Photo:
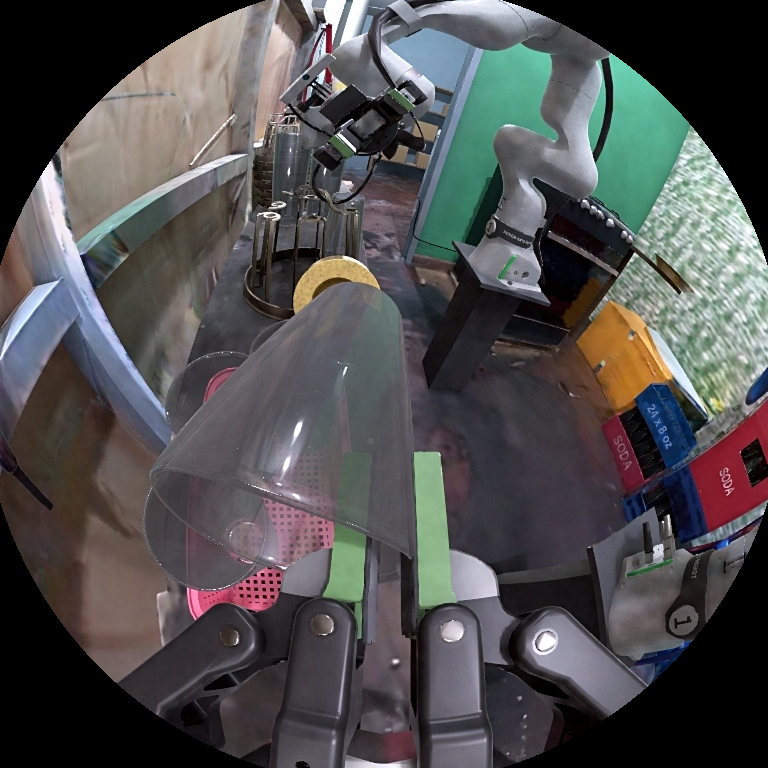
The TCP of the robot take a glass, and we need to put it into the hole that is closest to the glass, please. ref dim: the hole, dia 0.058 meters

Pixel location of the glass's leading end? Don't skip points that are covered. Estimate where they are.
[355, 326]

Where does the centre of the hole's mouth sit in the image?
[337, 303]

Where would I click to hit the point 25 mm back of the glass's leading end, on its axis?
[345, 349]

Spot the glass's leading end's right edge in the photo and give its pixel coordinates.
[402, 328]

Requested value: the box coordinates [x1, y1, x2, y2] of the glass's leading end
[310, 280, 402, 364]

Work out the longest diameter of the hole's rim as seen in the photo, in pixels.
53

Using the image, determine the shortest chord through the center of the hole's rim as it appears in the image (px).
50

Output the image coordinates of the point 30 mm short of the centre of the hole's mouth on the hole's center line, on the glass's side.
[337, 310]

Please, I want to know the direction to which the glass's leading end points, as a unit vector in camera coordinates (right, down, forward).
[0.10, -0.62, 0.78]

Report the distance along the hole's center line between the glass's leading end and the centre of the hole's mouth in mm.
Can't tell exactly when looking along the axis: about 137 to 169 mm. A look from the side would settle it.

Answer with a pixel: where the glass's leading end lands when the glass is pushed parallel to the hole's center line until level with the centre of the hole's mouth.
[345, 280]

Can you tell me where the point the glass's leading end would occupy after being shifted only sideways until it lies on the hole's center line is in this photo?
[340, 366]

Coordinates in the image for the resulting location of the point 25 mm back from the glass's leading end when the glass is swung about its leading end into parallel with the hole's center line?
[359, 342]

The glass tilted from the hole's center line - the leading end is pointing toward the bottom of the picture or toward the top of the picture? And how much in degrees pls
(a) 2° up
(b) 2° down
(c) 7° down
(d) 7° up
d

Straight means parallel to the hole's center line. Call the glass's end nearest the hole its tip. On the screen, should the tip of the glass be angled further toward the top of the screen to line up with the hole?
No

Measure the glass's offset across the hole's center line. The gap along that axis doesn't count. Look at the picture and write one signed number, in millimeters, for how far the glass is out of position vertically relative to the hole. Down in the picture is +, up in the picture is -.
-24.8 mm

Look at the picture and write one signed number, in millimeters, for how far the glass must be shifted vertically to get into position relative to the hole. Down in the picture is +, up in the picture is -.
+24.8 mm

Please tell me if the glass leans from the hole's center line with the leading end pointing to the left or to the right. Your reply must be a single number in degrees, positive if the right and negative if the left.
+15

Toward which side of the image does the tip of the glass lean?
Right
